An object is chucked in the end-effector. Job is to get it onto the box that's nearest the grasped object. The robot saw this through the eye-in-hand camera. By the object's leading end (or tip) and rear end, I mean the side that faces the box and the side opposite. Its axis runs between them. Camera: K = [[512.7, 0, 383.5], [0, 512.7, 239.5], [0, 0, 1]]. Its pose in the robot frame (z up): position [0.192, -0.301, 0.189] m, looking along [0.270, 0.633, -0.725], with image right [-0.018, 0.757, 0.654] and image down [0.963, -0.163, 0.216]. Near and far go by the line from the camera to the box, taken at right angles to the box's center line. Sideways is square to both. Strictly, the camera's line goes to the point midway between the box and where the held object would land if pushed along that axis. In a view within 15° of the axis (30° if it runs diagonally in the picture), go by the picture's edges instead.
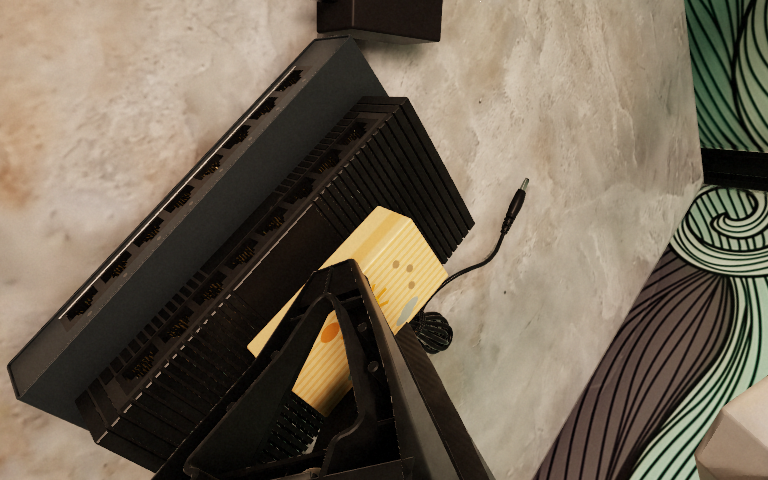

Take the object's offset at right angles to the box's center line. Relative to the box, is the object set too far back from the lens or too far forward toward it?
Too far forward toward the lens, 8.9 mm.

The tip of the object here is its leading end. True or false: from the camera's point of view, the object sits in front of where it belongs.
True

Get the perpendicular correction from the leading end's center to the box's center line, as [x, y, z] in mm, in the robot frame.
[8.1, 5.1, 0.0]

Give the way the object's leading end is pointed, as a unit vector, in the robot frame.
[-0.06, 0.07, -1.00]

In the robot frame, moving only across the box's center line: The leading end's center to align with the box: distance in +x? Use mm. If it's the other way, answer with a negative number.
8.1

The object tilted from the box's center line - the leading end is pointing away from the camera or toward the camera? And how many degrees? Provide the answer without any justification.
1.4 degrees away

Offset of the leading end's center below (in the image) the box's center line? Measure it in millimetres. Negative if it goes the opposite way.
-3.6

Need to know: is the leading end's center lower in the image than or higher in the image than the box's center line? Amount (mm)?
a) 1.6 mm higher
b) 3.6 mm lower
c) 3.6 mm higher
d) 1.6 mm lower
c

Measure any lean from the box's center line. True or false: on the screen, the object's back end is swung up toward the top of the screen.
False

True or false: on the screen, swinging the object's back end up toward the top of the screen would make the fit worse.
False

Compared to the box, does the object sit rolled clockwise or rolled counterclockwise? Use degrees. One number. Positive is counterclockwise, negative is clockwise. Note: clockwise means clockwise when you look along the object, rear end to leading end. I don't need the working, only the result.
0.6

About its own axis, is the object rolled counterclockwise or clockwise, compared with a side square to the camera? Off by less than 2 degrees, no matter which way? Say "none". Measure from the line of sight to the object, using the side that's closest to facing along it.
clockwise

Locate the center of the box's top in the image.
[332, 307]

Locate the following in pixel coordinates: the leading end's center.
[339, 298]

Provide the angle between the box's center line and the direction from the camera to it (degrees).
41.2

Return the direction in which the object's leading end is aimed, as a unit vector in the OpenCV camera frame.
[-0.59, -0.28, 0.75]

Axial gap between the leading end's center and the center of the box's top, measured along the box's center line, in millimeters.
11.1 mm

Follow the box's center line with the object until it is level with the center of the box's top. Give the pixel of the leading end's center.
[319, 288]
